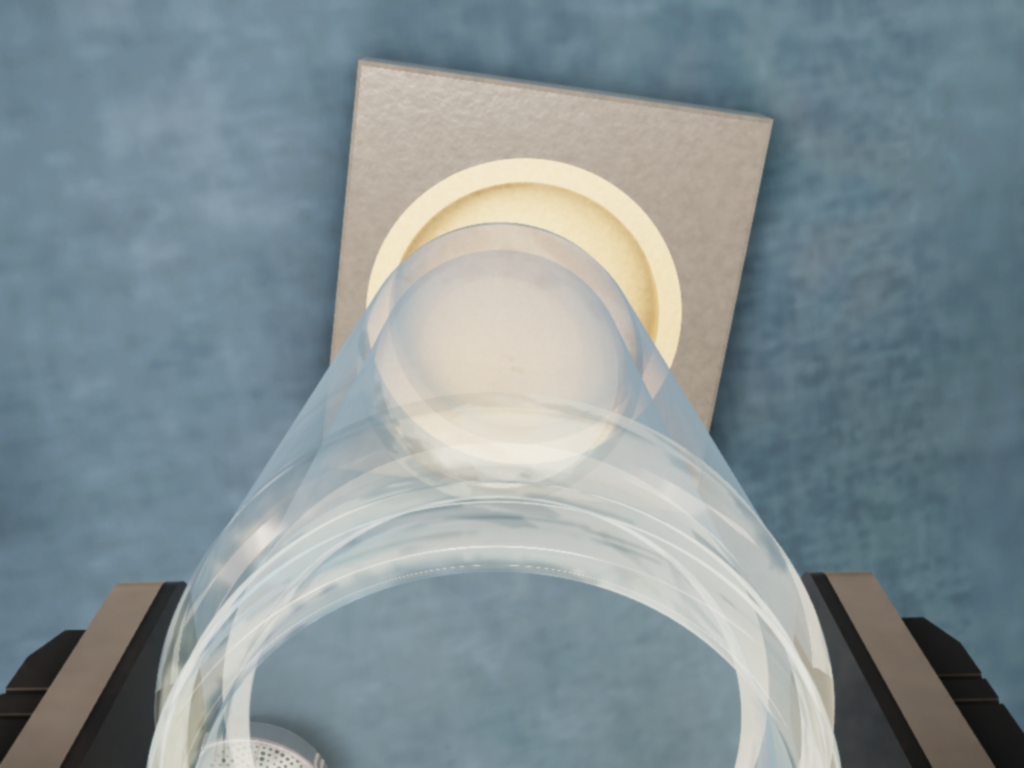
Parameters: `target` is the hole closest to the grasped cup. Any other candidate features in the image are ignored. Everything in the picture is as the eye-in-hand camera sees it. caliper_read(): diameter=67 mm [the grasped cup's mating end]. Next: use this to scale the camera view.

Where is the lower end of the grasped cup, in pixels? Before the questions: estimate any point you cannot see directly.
(500, 358)

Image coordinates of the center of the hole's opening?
(523, 317)

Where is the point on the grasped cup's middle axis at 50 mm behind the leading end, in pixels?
(501, 414)

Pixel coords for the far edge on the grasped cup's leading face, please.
(500, 487)

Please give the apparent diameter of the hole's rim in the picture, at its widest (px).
270 px

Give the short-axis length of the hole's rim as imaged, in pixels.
259 px

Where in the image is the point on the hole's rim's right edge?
(658, 318)

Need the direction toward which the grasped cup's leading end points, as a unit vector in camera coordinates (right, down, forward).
[-0.01, -0.24, 0.97]

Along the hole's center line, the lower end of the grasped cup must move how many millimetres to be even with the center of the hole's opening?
Unclear from nearly end-on: probably 8 to 38 mm. A look from the side would help.

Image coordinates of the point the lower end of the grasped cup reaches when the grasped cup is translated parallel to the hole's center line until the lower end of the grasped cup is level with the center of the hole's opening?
(500, 344)

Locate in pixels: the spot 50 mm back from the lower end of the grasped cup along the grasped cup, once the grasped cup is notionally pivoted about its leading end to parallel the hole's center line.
(497, 430)

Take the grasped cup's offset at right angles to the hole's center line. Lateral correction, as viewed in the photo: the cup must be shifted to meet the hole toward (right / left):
Right

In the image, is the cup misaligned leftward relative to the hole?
Yes

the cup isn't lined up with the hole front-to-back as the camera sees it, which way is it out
back, away from the camera

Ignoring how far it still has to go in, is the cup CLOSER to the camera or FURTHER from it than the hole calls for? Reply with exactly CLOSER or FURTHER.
FURTHER

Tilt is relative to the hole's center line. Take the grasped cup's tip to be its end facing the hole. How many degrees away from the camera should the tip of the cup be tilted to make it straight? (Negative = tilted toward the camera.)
-4°

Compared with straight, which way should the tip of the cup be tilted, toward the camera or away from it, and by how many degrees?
Toward the camera, 4°
